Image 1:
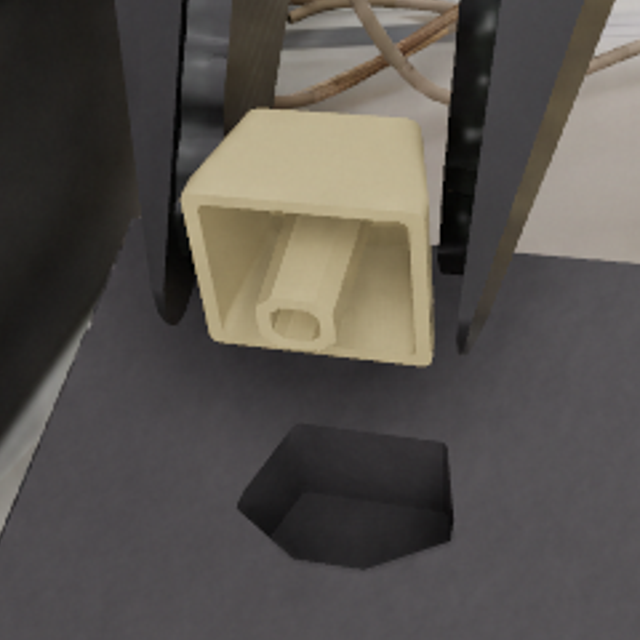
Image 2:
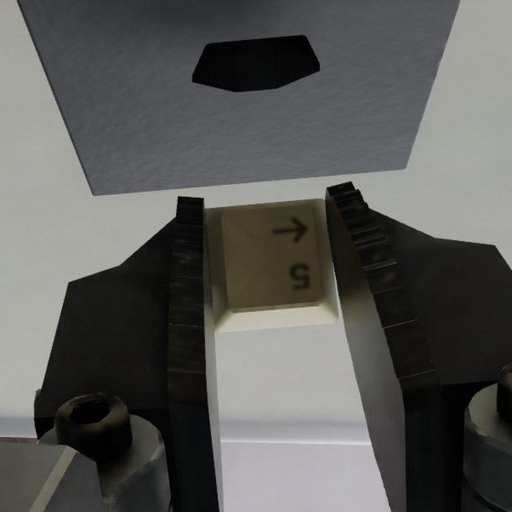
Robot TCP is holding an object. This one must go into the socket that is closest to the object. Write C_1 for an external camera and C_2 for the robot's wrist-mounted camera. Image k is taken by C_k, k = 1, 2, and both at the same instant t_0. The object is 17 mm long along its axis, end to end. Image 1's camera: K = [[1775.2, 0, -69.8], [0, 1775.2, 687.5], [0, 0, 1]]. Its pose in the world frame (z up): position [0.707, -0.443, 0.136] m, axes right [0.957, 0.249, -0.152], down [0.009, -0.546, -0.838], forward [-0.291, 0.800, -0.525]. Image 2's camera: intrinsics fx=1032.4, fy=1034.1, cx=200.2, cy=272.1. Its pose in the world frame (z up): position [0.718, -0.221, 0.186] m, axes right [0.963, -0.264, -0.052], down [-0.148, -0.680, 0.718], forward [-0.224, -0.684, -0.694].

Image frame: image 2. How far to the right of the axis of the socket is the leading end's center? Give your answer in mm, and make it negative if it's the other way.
-1
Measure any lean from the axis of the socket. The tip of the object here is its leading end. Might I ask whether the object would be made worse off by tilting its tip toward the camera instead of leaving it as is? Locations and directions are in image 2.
Yes
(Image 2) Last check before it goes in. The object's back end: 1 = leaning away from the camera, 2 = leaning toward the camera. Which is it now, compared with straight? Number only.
1
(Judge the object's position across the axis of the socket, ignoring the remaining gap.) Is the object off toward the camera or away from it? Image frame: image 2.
toward
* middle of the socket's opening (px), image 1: (349, 497)
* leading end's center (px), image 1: (326, 329)
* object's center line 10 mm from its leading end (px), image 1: (316, 241)
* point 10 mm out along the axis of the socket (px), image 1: (343, 423)
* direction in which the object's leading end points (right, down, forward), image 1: [0.26, 0.46, 0.85]
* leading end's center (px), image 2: (263, 199)
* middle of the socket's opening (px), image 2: (255, 66)
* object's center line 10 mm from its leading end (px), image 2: (270, 271)
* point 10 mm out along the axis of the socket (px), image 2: (262, 130)
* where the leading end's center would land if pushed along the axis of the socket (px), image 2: (250, 64)
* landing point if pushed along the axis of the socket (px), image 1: (341, 490)
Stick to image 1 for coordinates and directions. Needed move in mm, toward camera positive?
1 mm
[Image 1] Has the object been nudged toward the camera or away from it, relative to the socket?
Away from it
